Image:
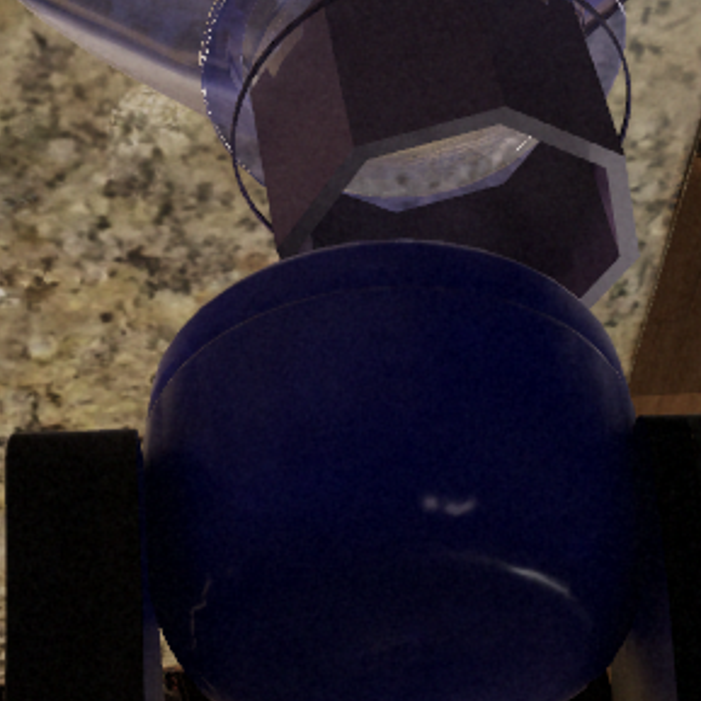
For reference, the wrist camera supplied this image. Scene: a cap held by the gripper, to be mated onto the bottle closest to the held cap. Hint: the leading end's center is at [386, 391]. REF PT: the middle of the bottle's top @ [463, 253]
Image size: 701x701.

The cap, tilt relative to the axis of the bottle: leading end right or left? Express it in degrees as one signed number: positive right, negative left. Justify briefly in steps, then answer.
Leading end at [386, 391]
20 mm back along its center line: [404, 650]
If it were straight, that would be at [438, 644]
The difference has a component of 34.2 px left
At about 16.63 px/mm, that's 34.2 / 16.63 = 2.1 mm
Its rear end leans asin(2.1 / 20) = 6° that way, so its leading end points right
=> 6
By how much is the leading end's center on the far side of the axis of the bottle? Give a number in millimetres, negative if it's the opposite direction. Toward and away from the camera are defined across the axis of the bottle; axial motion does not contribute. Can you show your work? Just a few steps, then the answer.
Leading end at [386, 391], bottle at [463, 253]
Gap along the axis ≈ 11.8 mm
Pushed straight on, it lands at [361, 265]
Its miss has a component of 11.5 px toward the camera
Scale that way ≈ 9.82 px/mm
Offset = 11.5 / 9.82 = 1.2 mm
=> -1.2
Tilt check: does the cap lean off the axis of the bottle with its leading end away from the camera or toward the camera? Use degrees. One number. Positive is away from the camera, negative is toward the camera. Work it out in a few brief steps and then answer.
If it were straight, the cap would be seen about 50° from end-on
It's seen about 51° from end-on
Its rear end leans 51 - 50 = 1° away from the camera, so its leading end points toward the camera
=> -1
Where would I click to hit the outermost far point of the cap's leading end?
[421, 521]
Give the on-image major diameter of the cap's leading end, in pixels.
466
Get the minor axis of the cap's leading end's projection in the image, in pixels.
296
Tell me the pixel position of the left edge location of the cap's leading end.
[159, 425]
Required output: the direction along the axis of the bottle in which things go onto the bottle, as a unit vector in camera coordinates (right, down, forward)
[-0.16, -0.79, 0.59]
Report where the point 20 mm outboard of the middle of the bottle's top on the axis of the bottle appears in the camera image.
[518, 474]
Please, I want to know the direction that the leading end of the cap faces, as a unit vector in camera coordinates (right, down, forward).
[-0.06, -0.81, 0.58]
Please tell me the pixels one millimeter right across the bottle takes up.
14.1
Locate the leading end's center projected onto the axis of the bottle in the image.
[494, 378]
